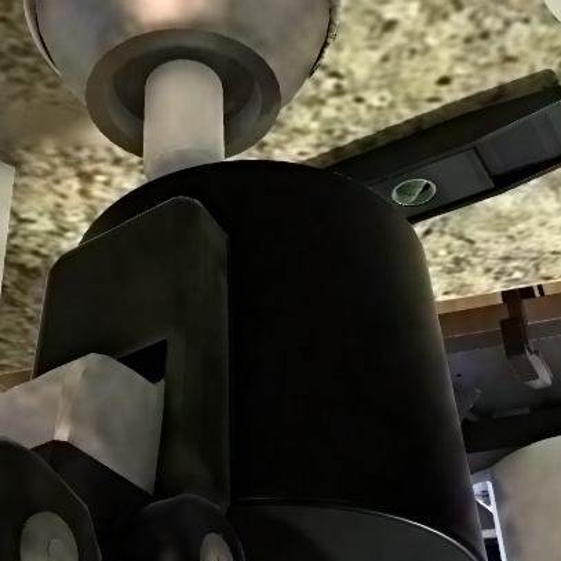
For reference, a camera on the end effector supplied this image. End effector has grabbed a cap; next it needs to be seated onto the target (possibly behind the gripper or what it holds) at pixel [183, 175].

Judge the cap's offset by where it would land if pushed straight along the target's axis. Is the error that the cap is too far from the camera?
Yes

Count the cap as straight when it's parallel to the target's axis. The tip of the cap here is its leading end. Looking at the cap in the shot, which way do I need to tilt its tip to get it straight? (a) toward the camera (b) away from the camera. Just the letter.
a

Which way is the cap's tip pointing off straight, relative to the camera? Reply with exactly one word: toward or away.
away

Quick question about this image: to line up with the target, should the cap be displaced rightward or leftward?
It should be displaced leftward.
